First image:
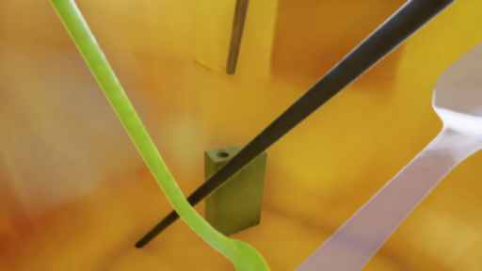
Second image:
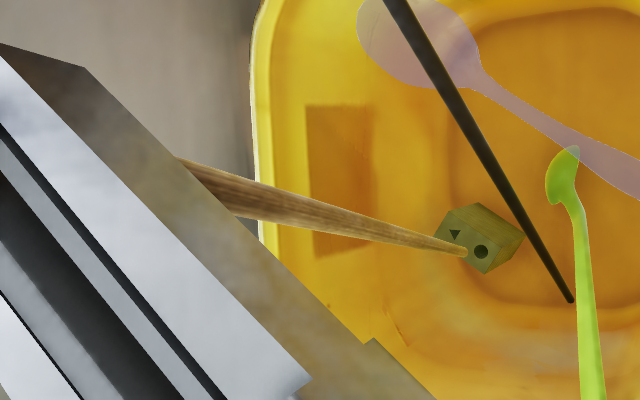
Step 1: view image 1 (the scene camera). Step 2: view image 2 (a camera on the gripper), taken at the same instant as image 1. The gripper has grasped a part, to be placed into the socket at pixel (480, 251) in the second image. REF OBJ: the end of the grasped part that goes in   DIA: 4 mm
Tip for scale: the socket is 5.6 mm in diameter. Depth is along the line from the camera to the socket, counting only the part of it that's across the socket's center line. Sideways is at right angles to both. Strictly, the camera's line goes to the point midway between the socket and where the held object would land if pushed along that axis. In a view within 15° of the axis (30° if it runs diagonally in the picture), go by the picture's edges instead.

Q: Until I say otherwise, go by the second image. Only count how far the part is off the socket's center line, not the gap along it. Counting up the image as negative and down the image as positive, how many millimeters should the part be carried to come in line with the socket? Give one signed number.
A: +2 mm

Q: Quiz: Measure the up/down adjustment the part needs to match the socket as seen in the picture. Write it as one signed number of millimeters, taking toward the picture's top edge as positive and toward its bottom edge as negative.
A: -2 mm

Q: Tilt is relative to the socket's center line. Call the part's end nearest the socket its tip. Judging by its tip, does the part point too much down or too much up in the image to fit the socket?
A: down

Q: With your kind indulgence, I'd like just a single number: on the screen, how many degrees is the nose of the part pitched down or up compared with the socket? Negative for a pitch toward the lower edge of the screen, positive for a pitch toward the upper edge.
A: -9°

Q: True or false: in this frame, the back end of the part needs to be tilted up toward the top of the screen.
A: False

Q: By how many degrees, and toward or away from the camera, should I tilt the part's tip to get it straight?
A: 9 degrees, toward the camera.

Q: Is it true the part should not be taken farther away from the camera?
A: No
